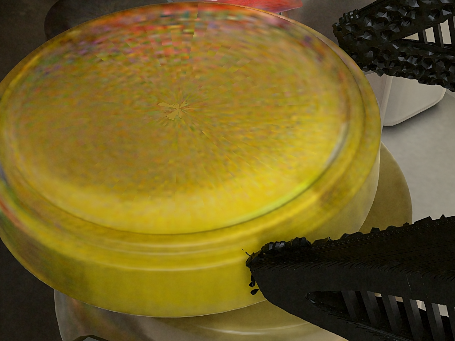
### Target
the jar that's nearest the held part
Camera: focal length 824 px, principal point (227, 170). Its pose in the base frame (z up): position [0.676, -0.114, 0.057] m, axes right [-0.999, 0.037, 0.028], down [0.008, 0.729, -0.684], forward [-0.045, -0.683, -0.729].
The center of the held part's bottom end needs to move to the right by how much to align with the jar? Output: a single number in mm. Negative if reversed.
18.0
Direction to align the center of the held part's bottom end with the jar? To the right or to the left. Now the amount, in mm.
right, 18.0 mm
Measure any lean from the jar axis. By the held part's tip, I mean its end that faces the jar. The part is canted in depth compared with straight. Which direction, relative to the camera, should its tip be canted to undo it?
Away from the camera
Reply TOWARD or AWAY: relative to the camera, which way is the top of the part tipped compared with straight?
AWAY
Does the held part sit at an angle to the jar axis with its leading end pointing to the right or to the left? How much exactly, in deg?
right, 3 deg
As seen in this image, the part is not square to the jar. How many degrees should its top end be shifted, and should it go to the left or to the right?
3 degrees, to the right
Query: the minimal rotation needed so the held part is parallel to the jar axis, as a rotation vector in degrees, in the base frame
[-2, -3, 0]
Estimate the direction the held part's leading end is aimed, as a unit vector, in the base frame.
[-0.06, 0.04, -1.00]
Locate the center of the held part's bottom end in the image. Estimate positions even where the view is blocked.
(183, 158)
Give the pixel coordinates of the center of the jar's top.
(240, 190)
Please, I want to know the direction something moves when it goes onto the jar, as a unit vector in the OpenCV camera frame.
[-0.03, 0.68, 0.73]
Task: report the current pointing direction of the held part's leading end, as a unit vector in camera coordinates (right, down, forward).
[0.03, 0.71, 0.71]
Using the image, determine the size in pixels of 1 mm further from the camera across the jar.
2.3
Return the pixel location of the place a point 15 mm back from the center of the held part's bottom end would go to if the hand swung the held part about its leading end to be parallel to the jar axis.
(183, 122)
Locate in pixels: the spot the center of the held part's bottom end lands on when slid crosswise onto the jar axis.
(242, 159)
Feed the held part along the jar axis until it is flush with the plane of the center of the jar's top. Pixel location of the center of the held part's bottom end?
(184, 189)
